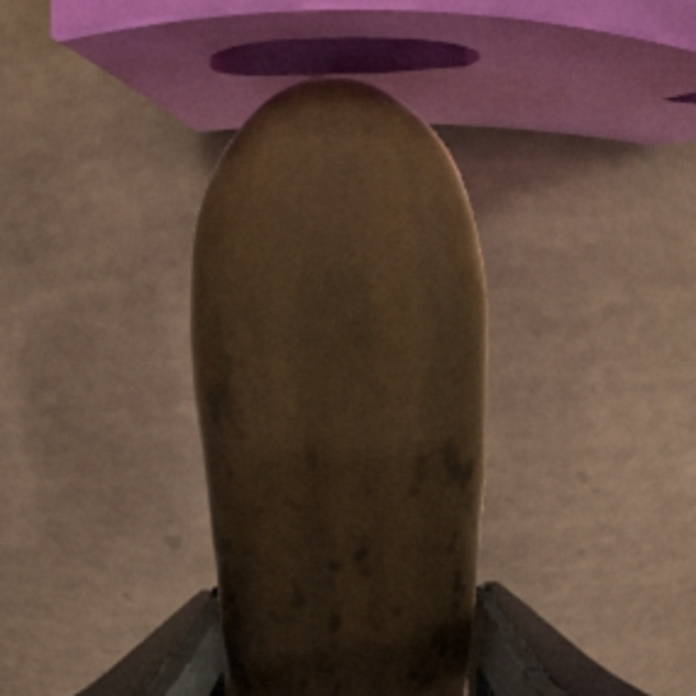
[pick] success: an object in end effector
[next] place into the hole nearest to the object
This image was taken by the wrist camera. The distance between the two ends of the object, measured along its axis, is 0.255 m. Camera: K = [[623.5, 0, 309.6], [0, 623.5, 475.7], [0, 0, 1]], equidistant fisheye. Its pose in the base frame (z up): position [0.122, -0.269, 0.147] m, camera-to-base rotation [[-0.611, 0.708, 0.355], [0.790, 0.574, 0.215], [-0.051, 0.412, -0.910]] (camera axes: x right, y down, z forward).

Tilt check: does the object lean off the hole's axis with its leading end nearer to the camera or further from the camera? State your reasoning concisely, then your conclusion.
Leading end at (329, 79)
50 mm back along its center line: (343, 460)
If it were straight, that would be at (341, 452)
The difference has a component of 8.2 px nearer to the camera
At about 2.8 px/mm, that's 8.2 / 2.8 = 2.9 mm
Its tail end leans asin(2.9 / 50) = 3° that way, so its leading end points further from the camera
So: Further
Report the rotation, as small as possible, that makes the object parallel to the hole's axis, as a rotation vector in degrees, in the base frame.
[-2, 3, 0]
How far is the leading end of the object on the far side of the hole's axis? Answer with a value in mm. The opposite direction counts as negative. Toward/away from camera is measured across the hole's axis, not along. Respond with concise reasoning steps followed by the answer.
Leading end at (329, 79), hole at (343, 58)
Gap along the axis ≈ 2.4 mm
Pushed straight in, it lands at (328, 61)
Its miss has a component of 3.3 px further from the camera
Scale that way ≈ 1.83 px/mm
Offset = 3.3 / 1.83 = 1.8 mm
So: +1.8
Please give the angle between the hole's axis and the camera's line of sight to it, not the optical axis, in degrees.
76°
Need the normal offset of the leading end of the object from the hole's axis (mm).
2.7 mm
